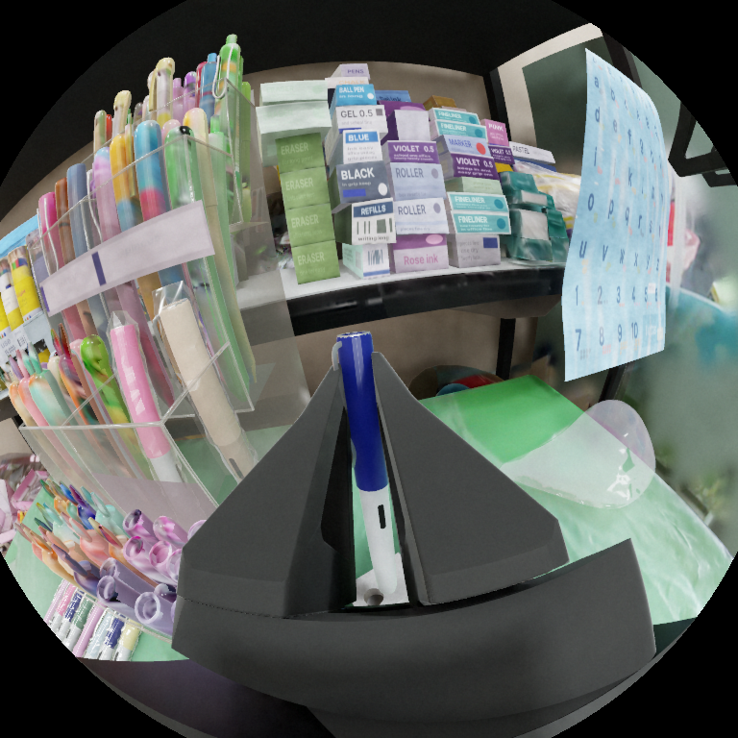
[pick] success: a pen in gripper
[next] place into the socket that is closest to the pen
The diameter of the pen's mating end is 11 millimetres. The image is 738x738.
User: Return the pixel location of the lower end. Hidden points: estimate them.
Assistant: [387, 589]
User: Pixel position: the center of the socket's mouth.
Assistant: [373, 596]
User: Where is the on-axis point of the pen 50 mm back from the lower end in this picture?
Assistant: [379, 532]
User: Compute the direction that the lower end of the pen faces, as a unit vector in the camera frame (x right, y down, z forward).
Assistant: [0.11, 0.97, 0.22]
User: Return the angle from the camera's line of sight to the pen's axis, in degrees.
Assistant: 33°
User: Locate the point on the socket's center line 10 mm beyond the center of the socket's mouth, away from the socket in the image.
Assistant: [371, 593]
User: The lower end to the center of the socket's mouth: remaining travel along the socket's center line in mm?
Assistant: 16.9 mm
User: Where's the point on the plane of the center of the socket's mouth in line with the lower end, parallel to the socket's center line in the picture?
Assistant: [389, 596]
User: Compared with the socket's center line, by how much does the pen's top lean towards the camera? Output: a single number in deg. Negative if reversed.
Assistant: -15
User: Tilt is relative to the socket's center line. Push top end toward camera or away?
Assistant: toward
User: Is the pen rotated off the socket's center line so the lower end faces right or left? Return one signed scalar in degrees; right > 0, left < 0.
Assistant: -5
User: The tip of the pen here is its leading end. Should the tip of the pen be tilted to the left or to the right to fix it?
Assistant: The tip should be tilted to the right.
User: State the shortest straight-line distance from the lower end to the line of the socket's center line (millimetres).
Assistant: 9.6 mm
